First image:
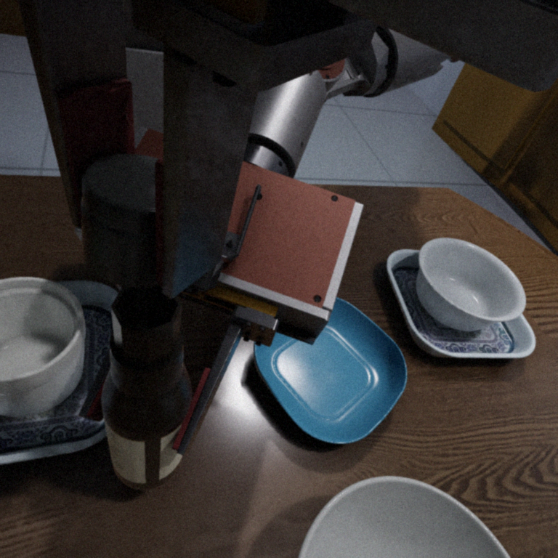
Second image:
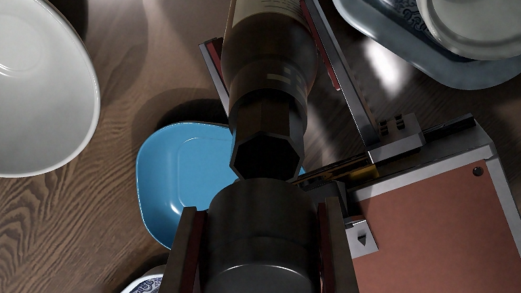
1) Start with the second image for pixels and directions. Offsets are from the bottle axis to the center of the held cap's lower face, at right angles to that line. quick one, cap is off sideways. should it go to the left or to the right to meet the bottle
to the right
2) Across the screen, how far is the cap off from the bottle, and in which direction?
0.8 mm to the left
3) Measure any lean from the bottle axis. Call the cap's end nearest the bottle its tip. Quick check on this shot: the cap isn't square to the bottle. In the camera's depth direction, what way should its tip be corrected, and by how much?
Away from the camera, 6°
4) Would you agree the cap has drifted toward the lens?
Yes
